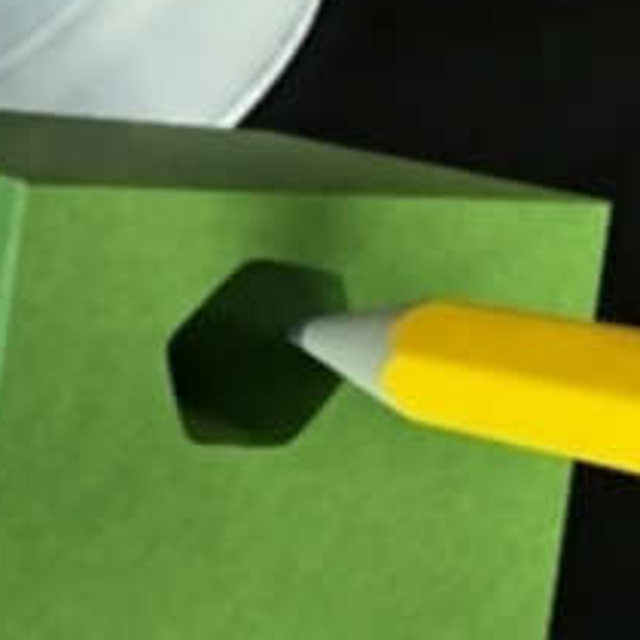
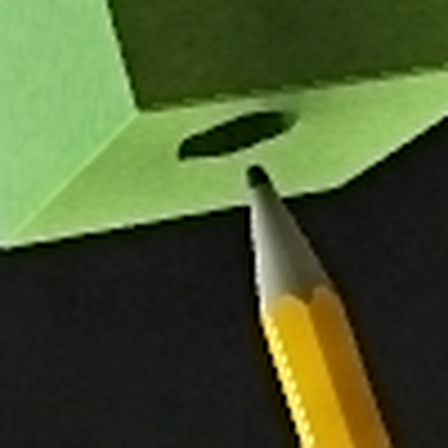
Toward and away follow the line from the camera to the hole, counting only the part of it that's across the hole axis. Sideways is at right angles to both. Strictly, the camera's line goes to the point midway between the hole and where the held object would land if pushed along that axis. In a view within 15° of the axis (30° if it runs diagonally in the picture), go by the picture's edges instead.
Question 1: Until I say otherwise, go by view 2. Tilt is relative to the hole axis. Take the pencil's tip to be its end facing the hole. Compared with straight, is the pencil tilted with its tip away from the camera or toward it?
It's tilted with its tip away from the camera.
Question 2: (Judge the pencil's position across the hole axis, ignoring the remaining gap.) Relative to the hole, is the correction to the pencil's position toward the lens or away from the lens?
Away from the lens
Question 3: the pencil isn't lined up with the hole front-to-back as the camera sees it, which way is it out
forward, toward the camera
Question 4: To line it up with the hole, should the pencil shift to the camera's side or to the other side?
the other side
